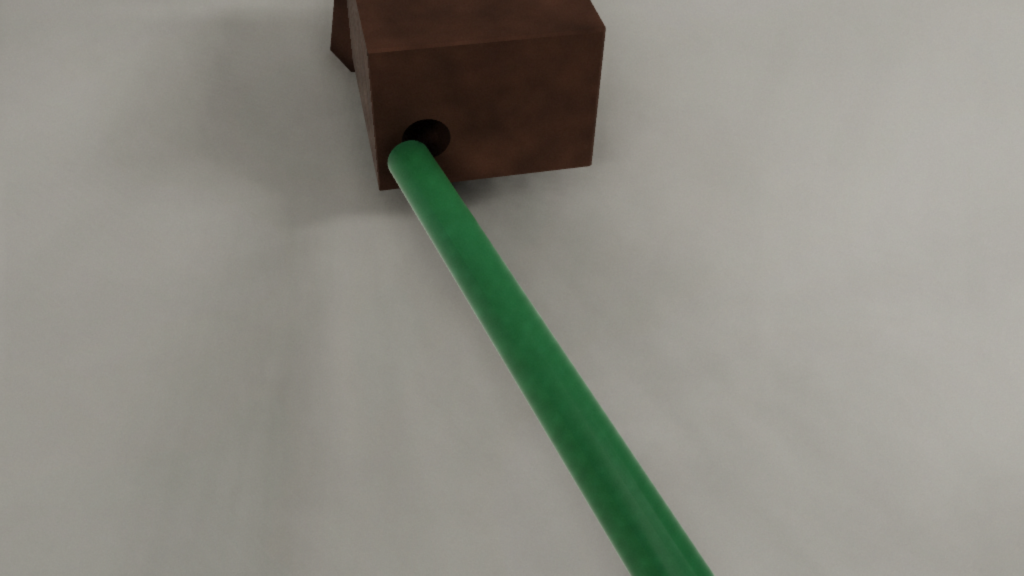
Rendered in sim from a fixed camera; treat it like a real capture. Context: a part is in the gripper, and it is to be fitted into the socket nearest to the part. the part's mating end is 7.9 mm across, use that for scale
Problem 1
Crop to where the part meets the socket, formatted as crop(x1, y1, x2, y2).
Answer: crop(290, 80, 470, 260)
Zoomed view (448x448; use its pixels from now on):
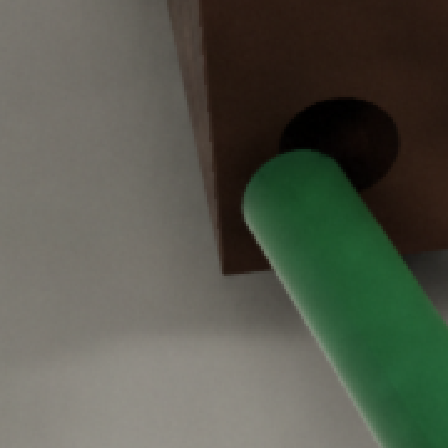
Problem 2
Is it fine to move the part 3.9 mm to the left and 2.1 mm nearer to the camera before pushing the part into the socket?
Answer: Not yet. That move goes the wrong way. Tilt the part's tail end 10.9 degrees to the left and 3.9 degrees further from the camera, pivoting on its leading end. Move the part 3.9 mm to the right and 2.1 mm nearer to the camera. Then guide it straight in.
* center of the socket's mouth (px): [339, 148]
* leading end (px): [295, 198]
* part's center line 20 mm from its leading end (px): [391, 347]
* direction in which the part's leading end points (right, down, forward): [-0.39, -0.58, 0.71]
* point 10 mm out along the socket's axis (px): [362, 233]
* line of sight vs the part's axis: 34.9 degrees
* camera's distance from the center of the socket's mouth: 17.6 cm
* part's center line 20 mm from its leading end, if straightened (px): [340, 380]
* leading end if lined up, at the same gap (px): [343, 162]
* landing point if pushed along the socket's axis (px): [292, 184]
